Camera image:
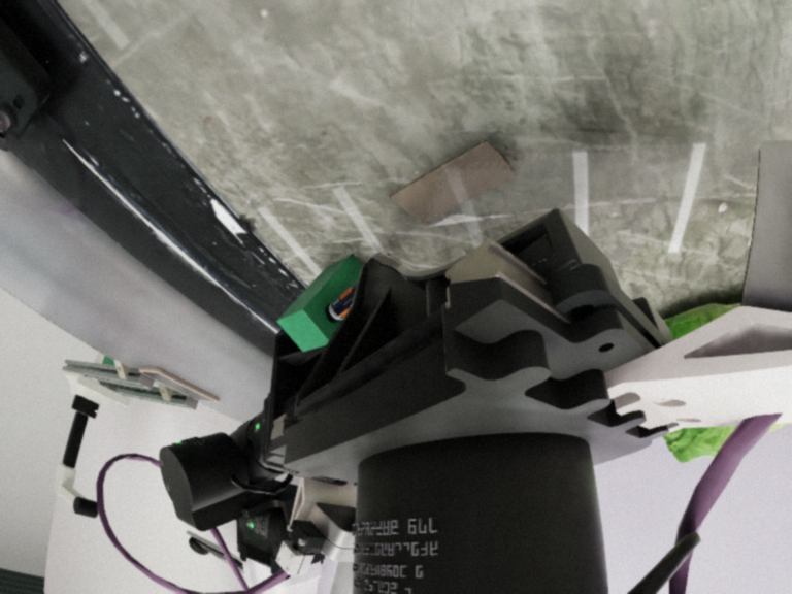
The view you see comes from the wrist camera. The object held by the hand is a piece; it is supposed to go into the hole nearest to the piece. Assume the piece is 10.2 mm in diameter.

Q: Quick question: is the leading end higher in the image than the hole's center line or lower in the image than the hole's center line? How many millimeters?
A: higher, 0.1 mm
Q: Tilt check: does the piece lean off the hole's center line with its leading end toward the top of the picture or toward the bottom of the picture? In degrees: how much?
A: down, 12°
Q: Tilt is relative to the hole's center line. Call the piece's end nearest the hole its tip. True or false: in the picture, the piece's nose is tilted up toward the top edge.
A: False
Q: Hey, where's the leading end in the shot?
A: (337, 311)
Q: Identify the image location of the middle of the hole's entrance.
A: (333, 312)
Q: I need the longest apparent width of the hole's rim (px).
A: 21 px
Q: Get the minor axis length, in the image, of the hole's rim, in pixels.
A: 16 px
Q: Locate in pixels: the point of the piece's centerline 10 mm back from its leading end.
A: (347, 302)
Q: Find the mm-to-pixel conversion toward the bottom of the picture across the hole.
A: 1.9
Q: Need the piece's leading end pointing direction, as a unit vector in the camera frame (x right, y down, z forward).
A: [-0.61, 0.43, 0.66]
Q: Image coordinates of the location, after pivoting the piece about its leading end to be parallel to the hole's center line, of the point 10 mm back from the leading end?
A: (349, 306)
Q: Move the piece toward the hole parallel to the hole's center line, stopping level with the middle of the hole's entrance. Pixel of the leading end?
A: (334, 312)
